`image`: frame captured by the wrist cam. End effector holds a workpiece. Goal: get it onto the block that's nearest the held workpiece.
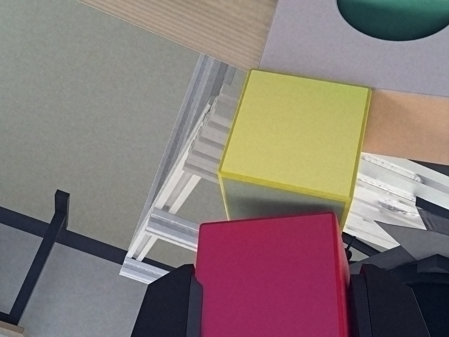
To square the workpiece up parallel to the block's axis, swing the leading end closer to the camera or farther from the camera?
closer
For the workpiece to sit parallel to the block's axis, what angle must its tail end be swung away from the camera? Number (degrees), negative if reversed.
7
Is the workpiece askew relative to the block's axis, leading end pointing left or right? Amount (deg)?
12 deg left
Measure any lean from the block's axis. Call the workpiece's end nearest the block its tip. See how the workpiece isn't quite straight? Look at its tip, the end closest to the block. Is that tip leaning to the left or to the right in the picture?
Left
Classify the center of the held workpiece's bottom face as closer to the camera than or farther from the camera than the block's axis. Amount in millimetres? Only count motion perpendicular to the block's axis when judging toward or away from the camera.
4.9 mm farther
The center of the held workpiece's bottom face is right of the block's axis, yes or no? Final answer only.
yes
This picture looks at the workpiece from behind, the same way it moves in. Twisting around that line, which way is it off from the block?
Counterclockwise.
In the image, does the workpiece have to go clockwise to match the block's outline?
Yes.
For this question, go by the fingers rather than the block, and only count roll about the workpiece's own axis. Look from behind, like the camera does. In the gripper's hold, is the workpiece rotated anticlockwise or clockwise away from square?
It's rotated anticlockwise by 12 degrees.
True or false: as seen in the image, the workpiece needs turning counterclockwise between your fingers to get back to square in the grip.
False
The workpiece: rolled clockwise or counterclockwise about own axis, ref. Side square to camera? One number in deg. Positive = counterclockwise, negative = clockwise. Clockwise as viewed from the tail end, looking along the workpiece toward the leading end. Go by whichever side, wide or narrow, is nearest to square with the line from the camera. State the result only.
12
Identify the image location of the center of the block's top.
[281, 214]
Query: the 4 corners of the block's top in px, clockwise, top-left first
[215, 173], [353, 201], [338, 249], [226, 224]
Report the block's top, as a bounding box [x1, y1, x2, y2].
[215, 173, 353, 249]
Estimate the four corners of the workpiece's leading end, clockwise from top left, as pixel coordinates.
[198, 221], [335, 209], [348, 263], [233, 270]
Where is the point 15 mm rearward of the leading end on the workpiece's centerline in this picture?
[278, 305]
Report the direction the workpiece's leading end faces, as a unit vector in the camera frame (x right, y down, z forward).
[0.06, -0.83, 0.55]
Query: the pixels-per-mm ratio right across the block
4.3
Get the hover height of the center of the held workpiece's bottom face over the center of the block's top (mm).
5.5
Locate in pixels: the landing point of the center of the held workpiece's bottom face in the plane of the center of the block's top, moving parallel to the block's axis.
[282, 222]
